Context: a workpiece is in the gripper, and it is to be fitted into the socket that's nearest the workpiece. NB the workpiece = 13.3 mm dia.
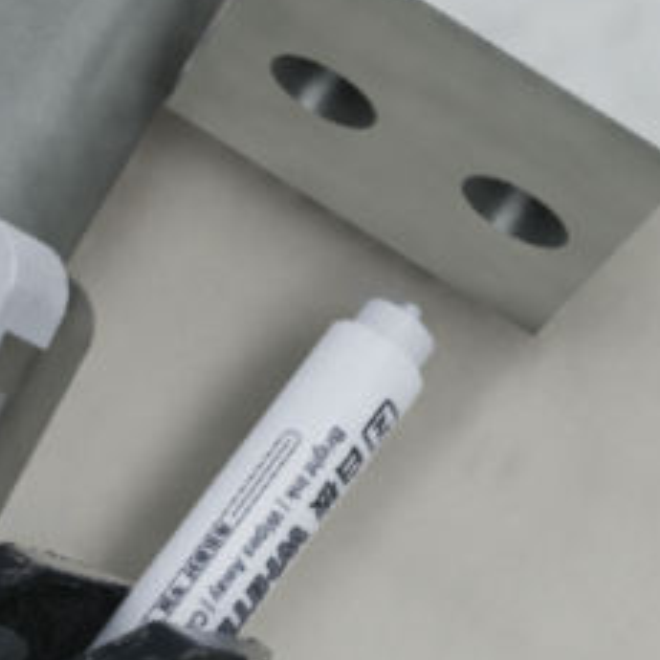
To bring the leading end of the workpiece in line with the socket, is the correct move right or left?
right

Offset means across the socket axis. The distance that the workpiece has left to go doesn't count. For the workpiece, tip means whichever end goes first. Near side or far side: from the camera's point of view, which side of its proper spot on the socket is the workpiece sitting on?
Near side

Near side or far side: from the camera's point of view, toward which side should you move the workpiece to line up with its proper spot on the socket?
Far side

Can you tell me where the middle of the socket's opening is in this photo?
(514, 212)

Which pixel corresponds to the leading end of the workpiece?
(415, 305)

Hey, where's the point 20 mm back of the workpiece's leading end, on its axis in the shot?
(322, 429)

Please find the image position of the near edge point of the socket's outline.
(526, 192)

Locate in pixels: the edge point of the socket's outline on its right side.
(567, 242)

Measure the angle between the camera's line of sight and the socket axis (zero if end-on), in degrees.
68

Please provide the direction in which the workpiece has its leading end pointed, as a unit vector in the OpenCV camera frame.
[0.58, -0.76, 0.31]

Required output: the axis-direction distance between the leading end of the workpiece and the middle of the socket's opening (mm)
19.8

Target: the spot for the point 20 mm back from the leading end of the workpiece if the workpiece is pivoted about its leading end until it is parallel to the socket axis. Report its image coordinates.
(336, 438)

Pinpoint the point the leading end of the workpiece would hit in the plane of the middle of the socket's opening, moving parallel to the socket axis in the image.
(492, 176)
